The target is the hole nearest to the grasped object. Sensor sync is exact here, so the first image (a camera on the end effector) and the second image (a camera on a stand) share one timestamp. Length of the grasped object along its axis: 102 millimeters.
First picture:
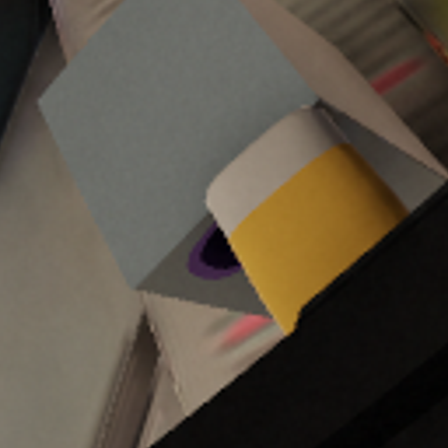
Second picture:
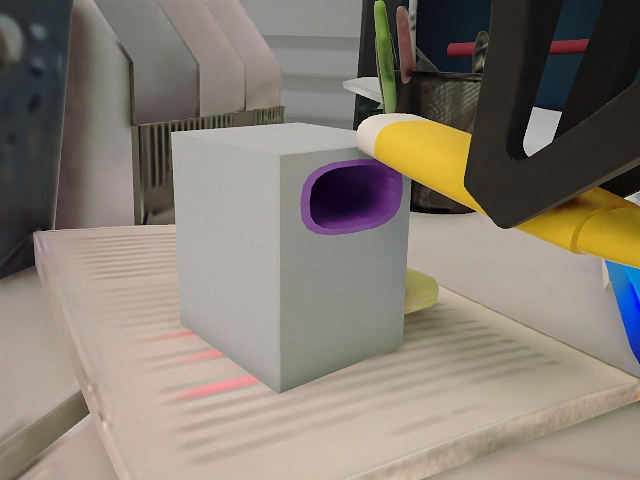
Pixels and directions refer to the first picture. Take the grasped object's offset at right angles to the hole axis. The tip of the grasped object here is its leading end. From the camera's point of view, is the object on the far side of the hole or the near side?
The near side

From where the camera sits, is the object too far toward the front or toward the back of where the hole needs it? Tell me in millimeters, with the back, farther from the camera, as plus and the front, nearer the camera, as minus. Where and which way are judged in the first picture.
-20 mm

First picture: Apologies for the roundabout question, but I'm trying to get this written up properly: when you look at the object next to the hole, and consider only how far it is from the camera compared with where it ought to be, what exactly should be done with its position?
Move it farther from the camera

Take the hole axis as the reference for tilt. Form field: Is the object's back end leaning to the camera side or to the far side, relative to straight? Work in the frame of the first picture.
The back end leans 11° to the far side.

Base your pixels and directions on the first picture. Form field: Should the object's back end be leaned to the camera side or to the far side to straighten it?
The back end should be leaned 11° to the camera side.
